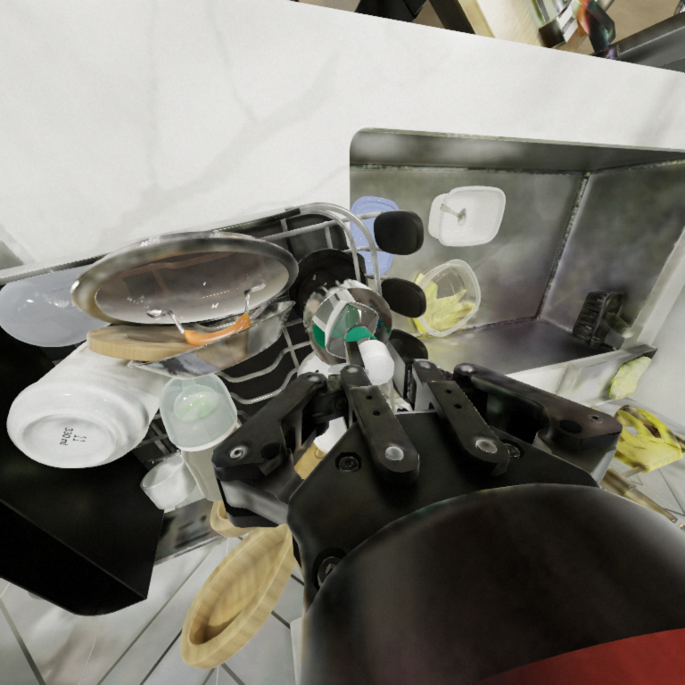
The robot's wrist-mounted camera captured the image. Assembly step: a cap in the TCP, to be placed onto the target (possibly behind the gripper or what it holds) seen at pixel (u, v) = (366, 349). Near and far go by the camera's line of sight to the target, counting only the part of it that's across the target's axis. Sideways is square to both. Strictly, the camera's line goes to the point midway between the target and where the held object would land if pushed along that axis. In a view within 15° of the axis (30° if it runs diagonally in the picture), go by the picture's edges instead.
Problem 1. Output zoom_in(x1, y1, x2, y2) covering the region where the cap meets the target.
zoom_in(300, 310, 400, 410)
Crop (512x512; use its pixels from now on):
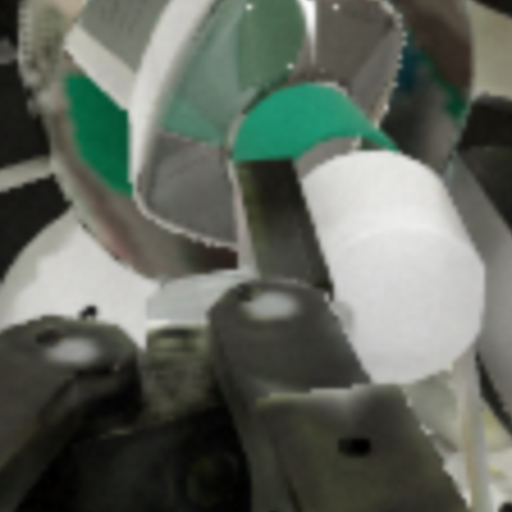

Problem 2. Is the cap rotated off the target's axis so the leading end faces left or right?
Right

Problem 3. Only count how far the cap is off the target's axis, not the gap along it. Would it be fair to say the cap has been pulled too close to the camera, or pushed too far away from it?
pushed
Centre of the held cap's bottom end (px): (364, 230)
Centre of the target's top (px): (340, 199)
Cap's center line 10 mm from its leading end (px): (380, 273)
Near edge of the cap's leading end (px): (316, 167)
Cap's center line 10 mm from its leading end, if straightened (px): (395, 269)
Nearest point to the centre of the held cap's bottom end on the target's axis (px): (358, 222)
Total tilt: 11°
